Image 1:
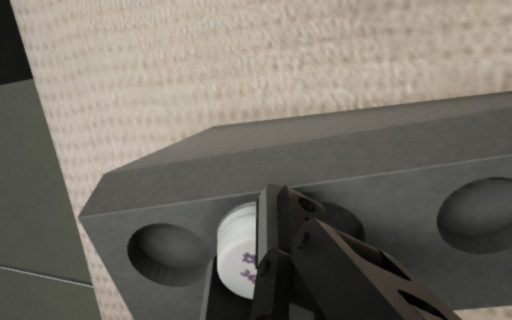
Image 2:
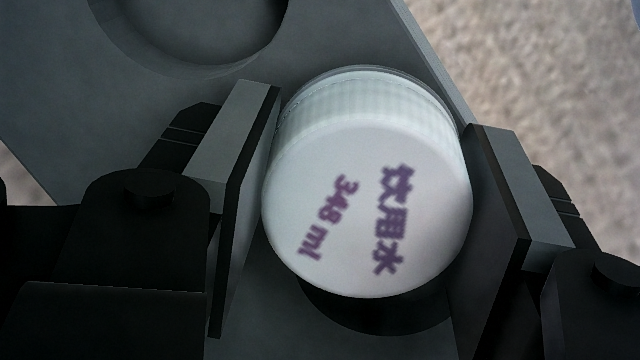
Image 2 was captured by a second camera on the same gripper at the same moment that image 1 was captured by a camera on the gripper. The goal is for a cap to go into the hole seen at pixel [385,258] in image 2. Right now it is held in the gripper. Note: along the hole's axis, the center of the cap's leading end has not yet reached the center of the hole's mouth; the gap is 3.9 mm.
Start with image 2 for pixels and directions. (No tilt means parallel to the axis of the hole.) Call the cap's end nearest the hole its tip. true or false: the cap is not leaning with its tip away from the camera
true

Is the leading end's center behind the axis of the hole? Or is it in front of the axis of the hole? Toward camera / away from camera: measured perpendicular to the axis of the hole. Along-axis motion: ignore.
In front

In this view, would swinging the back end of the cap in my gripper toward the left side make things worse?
No

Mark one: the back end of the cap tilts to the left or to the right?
right
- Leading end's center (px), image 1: (259, 234)
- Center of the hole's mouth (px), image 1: (318, 238)
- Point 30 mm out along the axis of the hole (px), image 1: (318, 300)
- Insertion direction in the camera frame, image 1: [0.10, -0.55, 0.83]
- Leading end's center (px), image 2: (364, 155)
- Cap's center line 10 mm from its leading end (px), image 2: (363, 183)
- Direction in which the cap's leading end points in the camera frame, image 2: [0.07, -0.47, 0.88]
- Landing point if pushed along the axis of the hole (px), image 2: (365, 147)
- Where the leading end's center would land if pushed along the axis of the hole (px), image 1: (260, 227)
